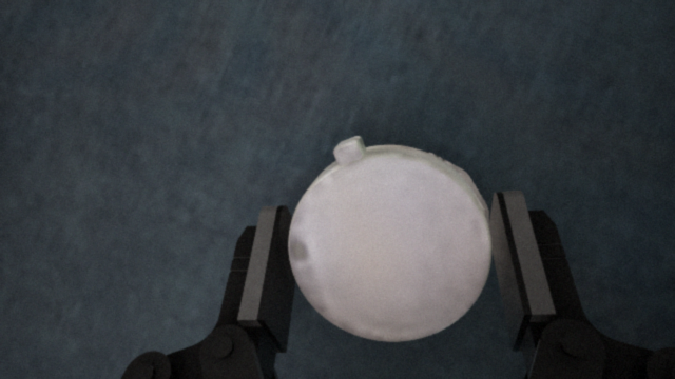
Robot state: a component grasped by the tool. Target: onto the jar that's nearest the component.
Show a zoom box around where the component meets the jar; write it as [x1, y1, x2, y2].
[240, 59, 560, 379]
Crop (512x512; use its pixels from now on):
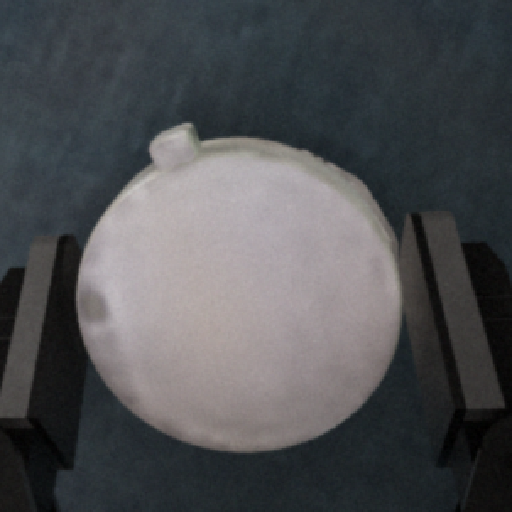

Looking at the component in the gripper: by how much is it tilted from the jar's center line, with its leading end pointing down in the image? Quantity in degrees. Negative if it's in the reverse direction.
-12

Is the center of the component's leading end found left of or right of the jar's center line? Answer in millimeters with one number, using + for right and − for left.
-6

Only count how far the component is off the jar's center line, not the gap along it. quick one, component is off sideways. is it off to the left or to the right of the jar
to the left

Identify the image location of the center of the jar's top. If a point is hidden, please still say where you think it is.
(268, 272)

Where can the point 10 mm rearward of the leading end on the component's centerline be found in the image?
(234, 304)

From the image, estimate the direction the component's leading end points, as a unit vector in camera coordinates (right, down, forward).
[0.15, -0.27, 0.95]

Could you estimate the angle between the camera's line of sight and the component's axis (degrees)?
22°

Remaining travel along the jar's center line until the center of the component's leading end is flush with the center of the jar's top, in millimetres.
Can't tell exactly when looking along the axis: about 9 to 24 mm. A look from the side would help.

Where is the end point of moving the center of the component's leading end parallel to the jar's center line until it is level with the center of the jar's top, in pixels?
(240, 268)
